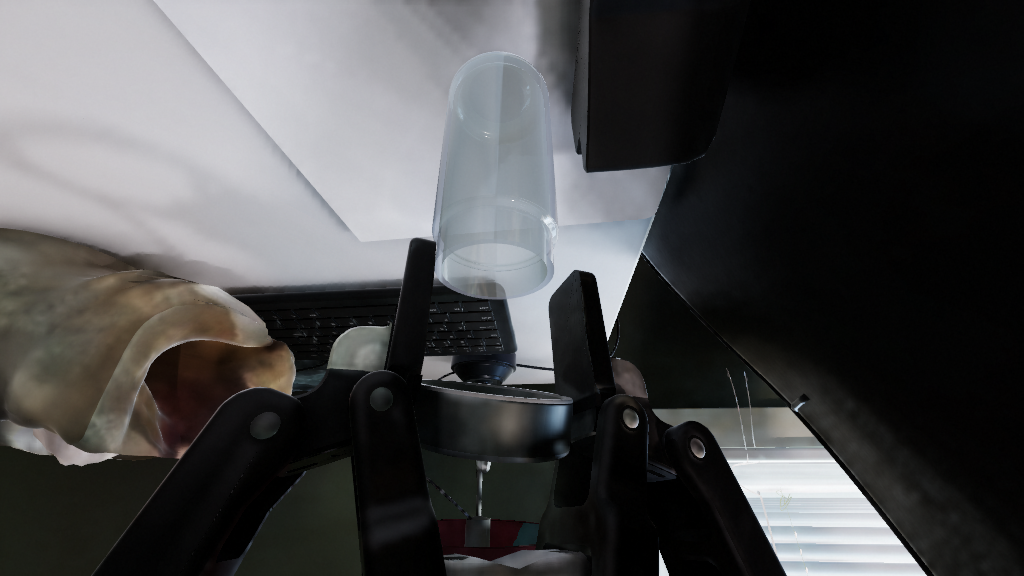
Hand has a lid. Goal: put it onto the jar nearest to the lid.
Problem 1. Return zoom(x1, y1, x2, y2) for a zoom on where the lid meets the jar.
zoom(320, 200, 660, 540)
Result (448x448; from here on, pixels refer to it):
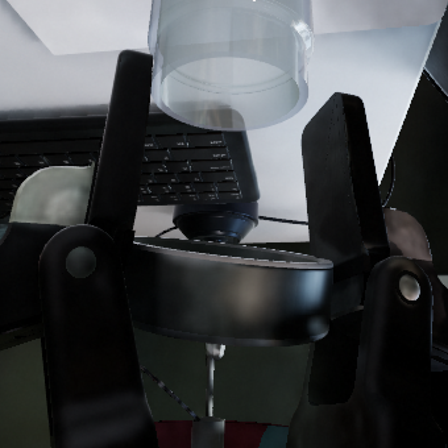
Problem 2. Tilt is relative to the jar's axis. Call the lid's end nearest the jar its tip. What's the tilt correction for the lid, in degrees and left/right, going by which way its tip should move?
6° left
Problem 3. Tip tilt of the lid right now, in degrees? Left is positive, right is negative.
-6°
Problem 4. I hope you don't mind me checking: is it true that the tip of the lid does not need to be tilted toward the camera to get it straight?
Yes
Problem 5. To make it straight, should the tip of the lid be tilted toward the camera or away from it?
The tip should be tilted 16° away from the camera.
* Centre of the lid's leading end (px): [226, 248]
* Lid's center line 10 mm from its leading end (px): [220, 299]
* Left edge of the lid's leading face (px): [119, 236]
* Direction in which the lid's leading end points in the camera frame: [0.11, -0.97, 0.21]
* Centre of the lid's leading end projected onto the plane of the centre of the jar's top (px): [229, 95]
